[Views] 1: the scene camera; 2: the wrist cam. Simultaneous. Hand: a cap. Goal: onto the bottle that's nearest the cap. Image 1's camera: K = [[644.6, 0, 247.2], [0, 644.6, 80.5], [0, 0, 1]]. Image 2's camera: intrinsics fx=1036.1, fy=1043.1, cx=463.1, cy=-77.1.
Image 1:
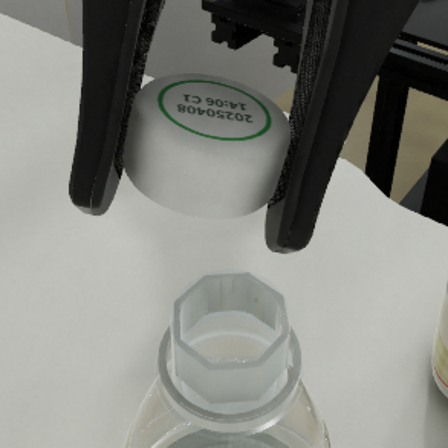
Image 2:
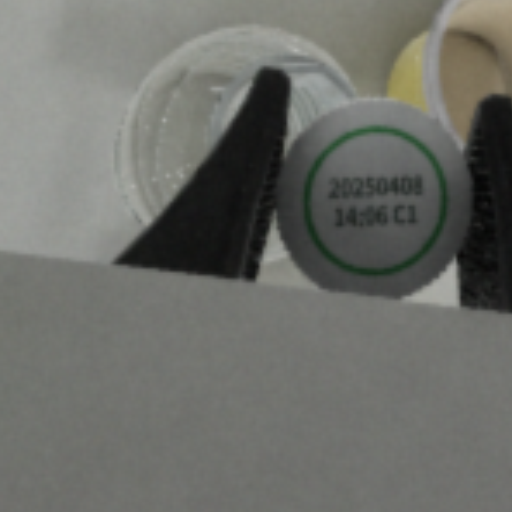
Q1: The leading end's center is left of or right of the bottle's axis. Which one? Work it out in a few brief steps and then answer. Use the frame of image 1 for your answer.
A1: Leading end at (200, 168), bottle at (230, 315)
Gap along the axis ≈ 29.5 mm
Pushed straight on, it lands at (202, 271)
Its miss has a component of 27.5 px left
Scale that way ≈ 4.62 px/mm
Offset = 27.5 / 4.62 = 6.0 mm
Answer: Left
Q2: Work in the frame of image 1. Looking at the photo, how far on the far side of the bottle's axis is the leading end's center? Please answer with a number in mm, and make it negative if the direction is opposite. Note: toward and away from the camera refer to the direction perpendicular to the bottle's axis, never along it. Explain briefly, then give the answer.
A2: Leading end at (200, 168), bottle at (230, 315)
Gap along the axis ≈ 29.5 mm
Pushed straight on, it lands at (202, 271)
Its miss has a component of 44.2 px away from the camera
Scale that way ≈ 3.7 px/mm
Offset = 44.2 / 3.7 = 11.9 mm
Answer: 11.9
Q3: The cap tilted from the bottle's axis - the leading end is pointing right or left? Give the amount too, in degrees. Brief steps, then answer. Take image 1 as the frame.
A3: Leading end at (200, 168)
10 mm back along its center line: (210, 127)
If it were straight, that would be at (199, 128)
The difference has a component of 11.1 px right
At about 5.19 px/mm, that's 11.1 / 5.19 = 2.1 mm
Its rear end leans asin(2.1 / 10) = 12° that way, so its leading end points left
Answer: Left, 12°
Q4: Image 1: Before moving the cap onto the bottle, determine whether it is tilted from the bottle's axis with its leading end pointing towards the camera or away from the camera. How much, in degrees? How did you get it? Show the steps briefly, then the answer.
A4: If it were straight, the cap would be seen about 51° from end-on
It's seen about 56° from end-on
Its rear end leans 56 - 51 = 5° away from the camera, so its leading end points towards the camera
Answer: Towards, 5°
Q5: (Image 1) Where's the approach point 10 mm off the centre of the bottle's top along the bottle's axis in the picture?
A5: (230, 282)
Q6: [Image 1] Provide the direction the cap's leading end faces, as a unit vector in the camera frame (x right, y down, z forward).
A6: [-0.23, 0.87, 0.43]
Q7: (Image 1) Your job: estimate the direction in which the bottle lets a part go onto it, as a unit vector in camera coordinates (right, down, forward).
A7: [-0.02, 0.85, 0.52]
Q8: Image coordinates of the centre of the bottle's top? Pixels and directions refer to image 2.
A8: (302, 128)
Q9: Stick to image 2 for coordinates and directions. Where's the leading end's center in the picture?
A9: (371, 192)
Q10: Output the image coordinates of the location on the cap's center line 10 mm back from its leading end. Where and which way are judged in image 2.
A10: (374, 197)
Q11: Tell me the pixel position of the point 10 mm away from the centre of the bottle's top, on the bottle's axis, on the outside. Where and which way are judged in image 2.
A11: (313, 125)
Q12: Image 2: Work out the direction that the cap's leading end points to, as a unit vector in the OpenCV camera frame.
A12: [-0.13, 0.17, 0.98]
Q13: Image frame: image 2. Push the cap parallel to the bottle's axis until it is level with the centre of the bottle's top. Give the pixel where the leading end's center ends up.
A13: (331, 192)
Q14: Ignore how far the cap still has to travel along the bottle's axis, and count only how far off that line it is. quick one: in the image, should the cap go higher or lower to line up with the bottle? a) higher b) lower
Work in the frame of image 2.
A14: a
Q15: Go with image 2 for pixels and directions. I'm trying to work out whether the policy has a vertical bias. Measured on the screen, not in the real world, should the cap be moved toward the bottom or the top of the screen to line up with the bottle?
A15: Top
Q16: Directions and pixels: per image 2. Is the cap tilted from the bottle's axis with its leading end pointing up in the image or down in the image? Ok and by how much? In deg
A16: Up, 5°
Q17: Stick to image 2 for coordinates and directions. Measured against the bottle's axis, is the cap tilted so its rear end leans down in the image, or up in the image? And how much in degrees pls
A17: Down, 5°
